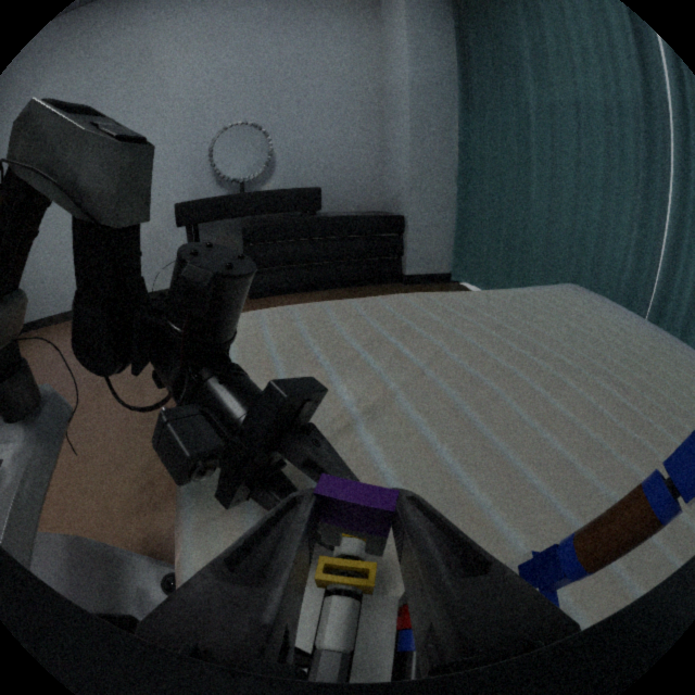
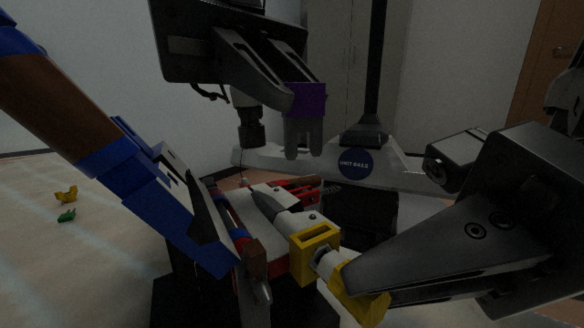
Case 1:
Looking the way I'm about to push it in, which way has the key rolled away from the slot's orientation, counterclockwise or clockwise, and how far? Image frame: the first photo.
Clockwise, 8°.

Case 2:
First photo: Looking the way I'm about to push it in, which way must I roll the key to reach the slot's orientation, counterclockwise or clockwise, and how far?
Counterclockwise, 8°.

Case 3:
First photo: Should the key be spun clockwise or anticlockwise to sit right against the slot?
anticlockwise

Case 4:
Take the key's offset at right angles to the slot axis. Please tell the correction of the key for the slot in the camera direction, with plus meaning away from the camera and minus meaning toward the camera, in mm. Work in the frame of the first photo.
+7.2 mm

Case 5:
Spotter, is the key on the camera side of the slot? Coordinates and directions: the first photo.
Yes

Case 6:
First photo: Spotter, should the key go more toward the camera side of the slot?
No

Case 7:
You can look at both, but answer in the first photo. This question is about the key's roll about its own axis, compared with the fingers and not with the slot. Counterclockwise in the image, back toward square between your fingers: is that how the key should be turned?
Yes

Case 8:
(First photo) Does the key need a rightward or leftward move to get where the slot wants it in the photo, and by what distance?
Leftward, 2.9 mm

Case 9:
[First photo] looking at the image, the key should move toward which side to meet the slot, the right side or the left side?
the left side

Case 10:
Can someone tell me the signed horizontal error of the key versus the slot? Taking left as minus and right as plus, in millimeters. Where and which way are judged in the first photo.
+2.9 mm
